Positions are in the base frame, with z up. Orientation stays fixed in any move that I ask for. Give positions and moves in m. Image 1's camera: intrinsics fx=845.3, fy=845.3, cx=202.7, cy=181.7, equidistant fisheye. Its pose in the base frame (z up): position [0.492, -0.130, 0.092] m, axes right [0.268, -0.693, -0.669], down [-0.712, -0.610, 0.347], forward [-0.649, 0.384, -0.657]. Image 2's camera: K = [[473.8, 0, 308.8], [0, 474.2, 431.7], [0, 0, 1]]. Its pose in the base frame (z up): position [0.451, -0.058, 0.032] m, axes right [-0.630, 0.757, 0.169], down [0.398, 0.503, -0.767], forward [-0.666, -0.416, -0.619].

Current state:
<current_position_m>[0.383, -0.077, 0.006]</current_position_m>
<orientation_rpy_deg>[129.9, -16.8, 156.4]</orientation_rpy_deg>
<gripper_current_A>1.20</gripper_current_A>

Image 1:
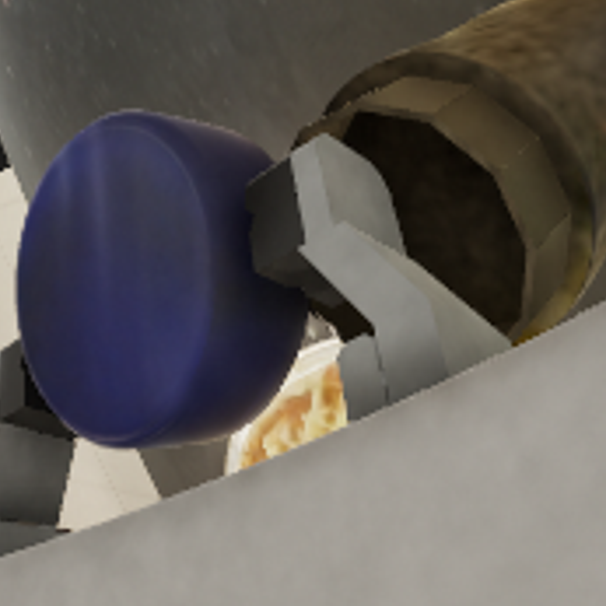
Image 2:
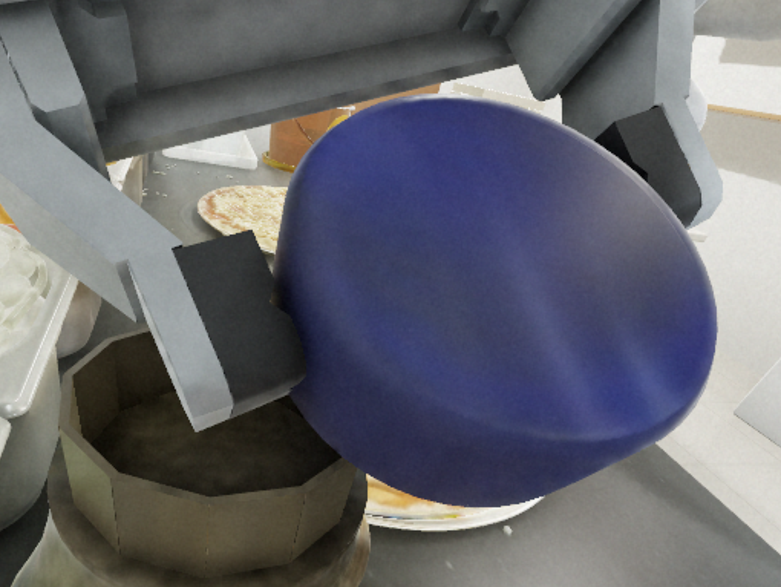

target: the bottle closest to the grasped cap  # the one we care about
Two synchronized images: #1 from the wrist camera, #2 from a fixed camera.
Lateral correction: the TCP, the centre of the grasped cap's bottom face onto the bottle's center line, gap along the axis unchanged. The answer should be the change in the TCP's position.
[0.023, -0.025, 0.000]
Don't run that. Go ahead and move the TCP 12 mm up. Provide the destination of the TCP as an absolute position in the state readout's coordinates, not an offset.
[0.383, -0.077, 0.018]
